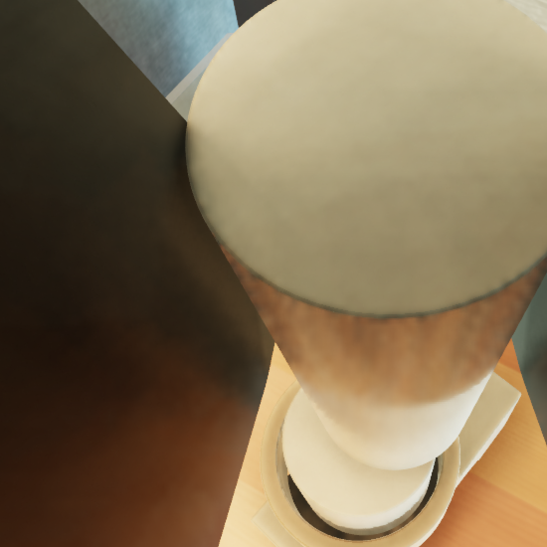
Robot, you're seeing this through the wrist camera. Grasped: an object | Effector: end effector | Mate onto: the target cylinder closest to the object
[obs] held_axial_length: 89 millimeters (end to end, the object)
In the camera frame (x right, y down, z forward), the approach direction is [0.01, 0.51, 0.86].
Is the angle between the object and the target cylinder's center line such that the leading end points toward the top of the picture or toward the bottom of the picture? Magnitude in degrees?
5° up
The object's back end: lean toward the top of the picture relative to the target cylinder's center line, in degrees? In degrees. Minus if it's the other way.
-5
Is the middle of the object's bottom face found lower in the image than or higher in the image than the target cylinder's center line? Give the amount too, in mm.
7.5 mm higher
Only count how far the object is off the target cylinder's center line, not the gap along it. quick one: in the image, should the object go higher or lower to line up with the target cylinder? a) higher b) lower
b
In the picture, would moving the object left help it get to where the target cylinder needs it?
Yes
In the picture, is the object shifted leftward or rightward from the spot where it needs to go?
It's shifted rightward.
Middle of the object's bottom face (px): (393, 388)
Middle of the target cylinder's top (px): (360, 432)
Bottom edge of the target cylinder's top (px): (358, 518)
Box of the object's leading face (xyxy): [317, 314, 471, 470]
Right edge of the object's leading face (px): (470, 388)
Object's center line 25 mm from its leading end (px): (393, 354)
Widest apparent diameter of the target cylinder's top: 162 px
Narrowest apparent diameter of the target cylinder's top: 154 px
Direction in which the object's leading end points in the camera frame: [0.01, 0.44, 0.90]
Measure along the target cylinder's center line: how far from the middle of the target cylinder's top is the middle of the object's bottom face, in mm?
Hard to tell from nearly end-on: about 0 to 10 mm. A look from the side would settle it.
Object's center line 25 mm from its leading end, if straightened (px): (393, 341)
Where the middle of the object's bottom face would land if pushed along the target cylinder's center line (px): (393, 392)
